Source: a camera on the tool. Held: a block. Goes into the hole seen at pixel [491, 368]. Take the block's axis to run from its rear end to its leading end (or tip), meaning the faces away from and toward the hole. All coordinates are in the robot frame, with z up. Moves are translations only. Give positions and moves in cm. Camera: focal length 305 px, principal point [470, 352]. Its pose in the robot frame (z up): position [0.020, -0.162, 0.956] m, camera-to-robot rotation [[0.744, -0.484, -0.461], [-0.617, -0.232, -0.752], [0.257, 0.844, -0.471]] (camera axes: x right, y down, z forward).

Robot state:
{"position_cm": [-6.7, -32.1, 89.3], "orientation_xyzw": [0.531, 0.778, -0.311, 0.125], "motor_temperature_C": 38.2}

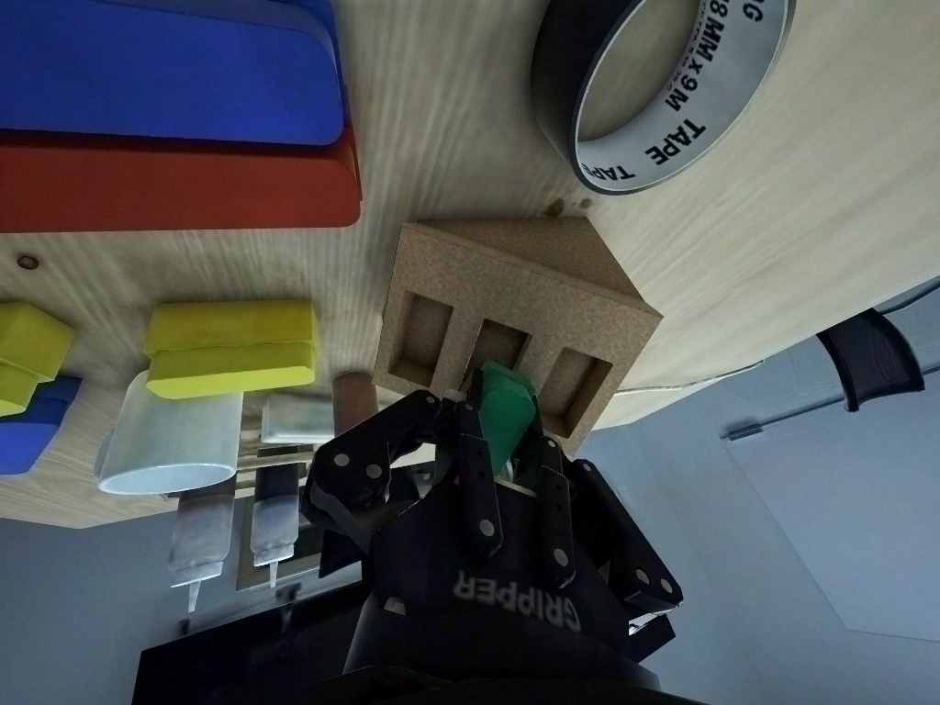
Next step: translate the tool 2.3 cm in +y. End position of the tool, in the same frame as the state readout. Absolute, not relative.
[-6.7, -29.8, 89.3]
